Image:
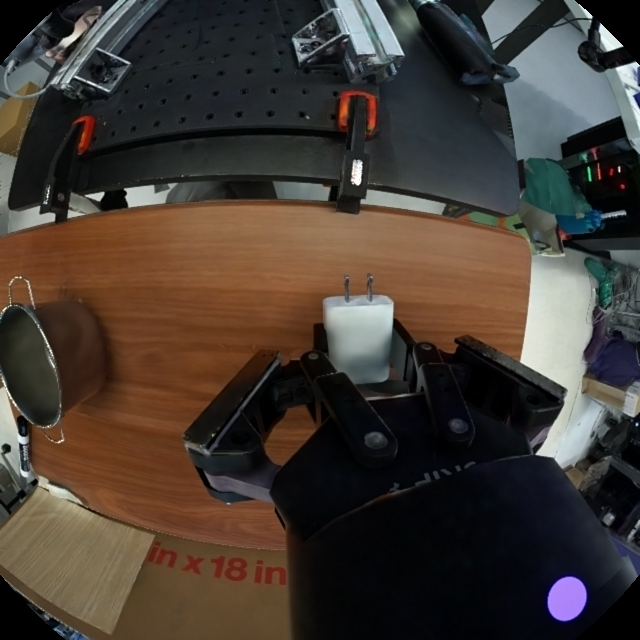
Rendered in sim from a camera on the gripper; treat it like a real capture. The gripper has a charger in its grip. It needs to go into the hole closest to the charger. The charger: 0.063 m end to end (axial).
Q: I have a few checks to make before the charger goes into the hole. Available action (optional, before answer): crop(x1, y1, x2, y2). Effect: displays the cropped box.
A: crop(240, 190, 480, 430)
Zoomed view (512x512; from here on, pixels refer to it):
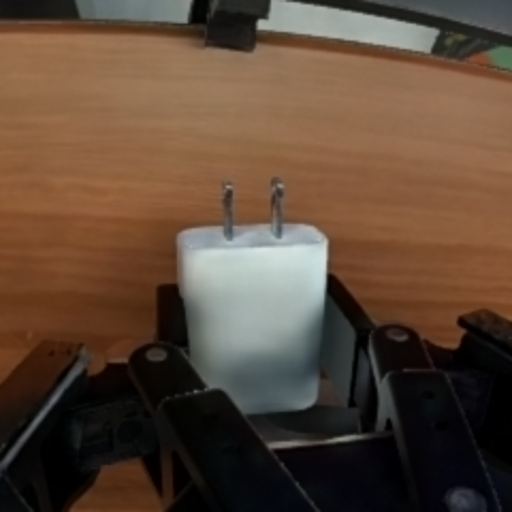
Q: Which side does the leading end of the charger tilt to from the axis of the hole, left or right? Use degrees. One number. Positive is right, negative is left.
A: 6
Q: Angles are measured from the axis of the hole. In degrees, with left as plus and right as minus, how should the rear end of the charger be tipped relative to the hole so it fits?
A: -6°
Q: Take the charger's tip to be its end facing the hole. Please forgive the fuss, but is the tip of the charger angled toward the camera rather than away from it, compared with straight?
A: No
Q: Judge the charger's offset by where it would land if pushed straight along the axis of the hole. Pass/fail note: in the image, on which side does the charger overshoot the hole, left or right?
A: Left
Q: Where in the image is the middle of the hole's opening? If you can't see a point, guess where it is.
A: [330, 419]
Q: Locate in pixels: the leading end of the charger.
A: [249, 394]
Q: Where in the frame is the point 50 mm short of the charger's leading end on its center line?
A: [251, 225]
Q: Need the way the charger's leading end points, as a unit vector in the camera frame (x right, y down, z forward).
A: [0.04, 0.94, 0.33]
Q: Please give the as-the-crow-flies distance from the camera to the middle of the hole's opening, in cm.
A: 18.0 cm
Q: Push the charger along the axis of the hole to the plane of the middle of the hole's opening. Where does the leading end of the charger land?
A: [247, 408]
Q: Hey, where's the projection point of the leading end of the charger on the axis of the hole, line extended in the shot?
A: [333, 405]
